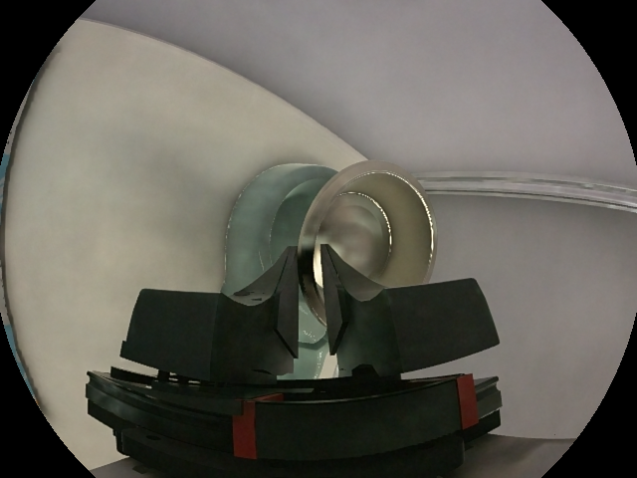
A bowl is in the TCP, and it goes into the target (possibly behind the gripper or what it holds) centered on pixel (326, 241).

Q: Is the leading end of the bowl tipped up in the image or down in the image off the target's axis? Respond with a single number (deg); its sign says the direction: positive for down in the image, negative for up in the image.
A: -2
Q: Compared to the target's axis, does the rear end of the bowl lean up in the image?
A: no
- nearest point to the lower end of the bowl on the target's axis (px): (351, 246)
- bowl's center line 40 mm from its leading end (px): (382, 253)
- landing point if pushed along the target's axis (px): (327, 241)
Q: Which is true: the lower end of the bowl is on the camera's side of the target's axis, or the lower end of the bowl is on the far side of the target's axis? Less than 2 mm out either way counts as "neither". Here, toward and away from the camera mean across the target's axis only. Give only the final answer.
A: neither
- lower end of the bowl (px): (352, 245)
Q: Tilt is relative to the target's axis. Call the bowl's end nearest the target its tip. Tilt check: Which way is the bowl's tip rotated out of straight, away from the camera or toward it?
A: The tip is rotated 15° away from the camera.
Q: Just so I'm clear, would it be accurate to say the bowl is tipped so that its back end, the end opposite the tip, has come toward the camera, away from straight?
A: Yes
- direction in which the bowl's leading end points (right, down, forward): [-0.43, -0.11, 0.90]
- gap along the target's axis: 33 mm
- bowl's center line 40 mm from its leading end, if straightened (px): (391, 252)
